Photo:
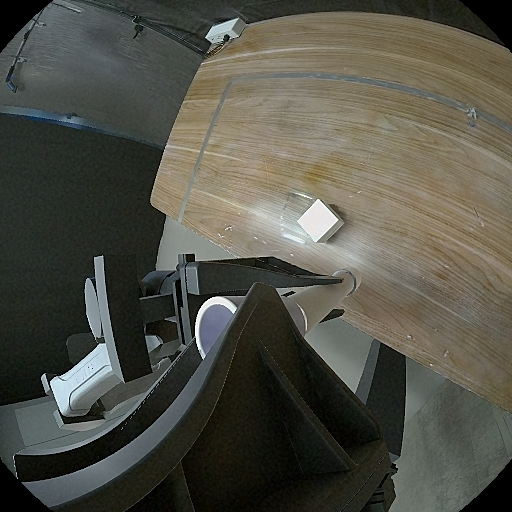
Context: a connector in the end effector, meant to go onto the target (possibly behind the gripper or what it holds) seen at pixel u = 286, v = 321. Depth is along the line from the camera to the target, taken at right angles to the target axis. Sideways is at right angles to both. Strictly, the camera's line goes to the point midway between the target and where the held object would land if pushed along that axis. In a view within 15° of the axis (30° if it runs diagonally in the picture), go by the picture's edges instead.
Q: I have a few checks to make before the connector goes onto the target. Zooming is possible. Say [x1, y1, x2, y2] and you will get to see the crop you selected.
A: [180, 240, 350, 410]
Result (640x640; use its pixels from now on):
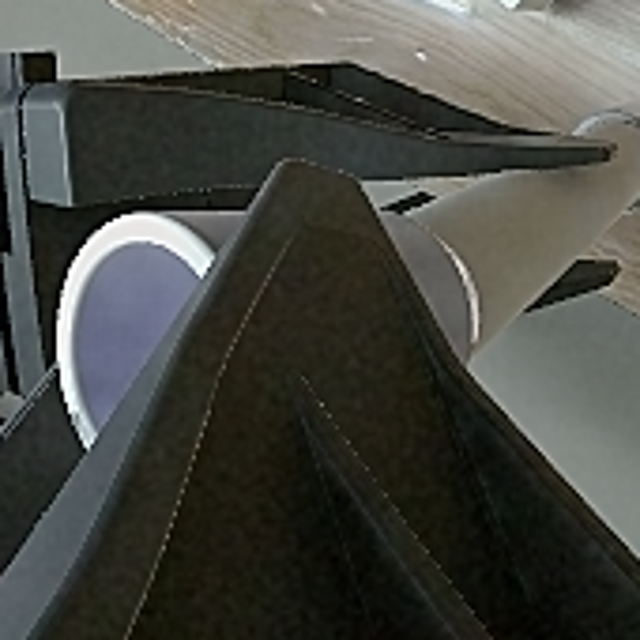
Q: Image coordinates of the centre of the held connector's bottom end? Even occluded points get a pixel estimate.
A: x=374, y=321
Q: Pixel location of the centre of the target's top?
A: x=399, y=308
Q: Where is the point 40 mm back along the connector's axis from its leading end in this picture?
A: x=167, y=361
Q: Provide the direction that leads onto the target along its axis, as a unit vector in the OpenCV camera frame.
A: [0.56, -0.04, 0.83]
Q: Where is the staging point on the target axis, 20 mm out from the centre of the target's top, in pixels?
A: x=332, y=349
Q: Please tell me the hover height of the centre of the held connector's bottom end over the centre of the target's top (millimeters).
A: 8.3 mm
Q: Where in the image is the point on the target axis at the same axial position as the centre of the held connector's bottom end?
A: x=373, y=324
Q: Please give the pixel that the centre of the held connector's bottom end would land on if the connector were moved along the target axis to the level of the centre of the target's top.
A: x=399, y=305
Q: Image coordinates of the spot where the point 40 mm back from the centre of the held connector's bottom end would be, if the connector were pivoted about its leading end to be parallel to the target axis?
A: x=197, y=424
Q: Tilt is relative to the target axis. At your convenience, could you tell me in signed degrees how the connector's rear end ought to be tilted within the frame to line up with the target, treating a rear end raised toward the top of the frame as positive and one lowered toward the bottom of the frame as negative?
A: -11°
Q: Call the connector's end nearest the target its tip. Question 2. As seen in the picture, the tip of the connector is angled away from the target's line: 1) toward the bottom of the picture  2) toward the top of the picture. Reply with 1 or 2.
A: 1
